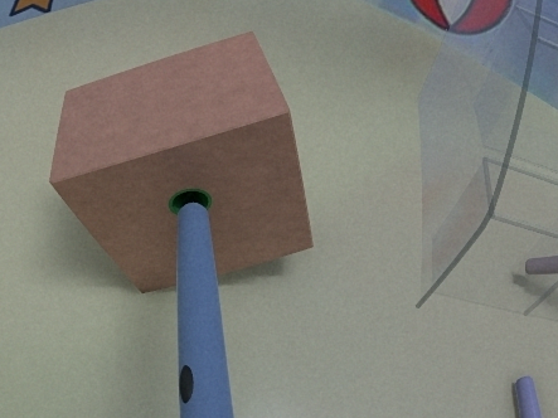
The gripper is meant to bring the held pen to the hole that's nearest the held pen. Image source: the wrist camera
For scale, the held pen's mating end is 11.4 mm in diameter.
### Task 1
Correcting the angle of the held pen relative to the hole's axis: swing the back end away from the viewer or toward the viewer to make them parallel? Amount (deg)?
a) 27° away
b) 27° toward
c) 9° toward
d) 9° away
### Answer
d
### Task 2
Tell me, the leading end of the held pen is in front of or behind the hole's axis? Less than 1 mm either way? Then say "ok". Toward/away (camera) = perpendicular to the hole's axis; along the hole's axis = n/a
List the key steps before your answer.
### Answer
Leading end at x=192, y=211, hole at x=190, y=203
Gap along the axis ≈ 10.3 mm
Pushed straight in, it lands at x=189, y=188
Its miss has a component of 15.0 px toward the viewer
Scale that way ≈ 1.84 px/mm
Offset = 15.0 / 1.84 = 8.2 mm
Final answer: In front
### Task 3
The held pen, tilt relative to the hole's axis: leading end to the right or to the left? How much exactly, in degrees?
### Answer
Right, 4°
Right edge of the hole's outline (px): x=208, y=200
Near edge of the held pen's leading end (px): x=191, y=200
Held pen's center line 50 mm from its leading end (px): x=200, y=341
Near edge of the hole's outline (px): x=188, y=191
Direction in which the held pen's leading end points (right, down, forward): [-0.09, -0.51, 0.86]
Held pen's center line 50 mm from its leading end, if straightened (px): x=216, y=352
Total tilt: 10°
